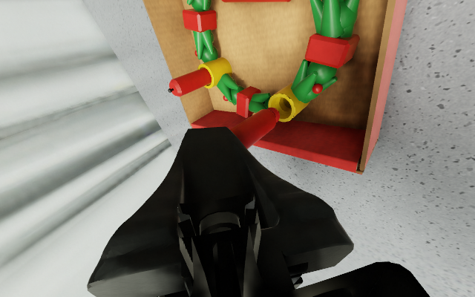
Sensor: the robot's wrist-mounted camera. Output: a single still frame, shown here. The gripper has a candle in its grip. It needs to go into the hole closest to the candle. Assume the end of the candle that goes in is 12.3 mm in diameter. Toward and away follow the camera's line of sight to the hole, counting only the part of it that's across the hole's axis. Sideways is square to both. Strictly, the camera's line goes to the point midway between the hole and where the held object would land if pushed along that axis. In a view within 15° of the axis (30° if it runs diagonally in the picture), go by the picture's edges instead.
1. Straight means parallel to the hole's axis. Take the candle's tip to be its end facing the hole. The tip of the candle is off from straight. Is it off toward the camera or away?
away
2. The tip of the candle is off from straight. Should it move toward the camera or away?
toward
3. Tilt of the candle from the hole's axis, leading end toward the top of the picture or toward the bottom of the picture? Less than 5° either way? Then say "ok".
ok
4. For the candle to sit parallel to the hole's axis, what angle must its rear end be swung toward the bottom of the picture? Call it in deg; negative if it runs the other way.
+1
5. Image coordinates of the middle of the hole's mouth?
[280, 108]
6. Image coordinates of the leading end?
[273, 114]
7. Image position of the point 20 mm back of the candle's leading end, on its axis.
[258, 125]
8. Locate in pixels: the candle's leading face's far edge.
[268, 118]
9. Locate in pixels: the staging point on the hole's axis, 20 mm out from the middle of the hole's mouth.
[266, 119]
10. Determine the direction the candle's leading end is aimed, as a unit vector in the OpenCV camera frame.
[0.63, -0.48, 0.61]
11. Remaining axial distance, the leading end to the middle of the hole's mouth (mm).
11.5 mm
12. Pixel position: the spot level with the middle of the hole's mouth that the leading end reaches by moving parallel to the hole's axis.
[281, 108]
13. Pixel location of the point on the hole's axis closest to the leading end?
[272, 114]
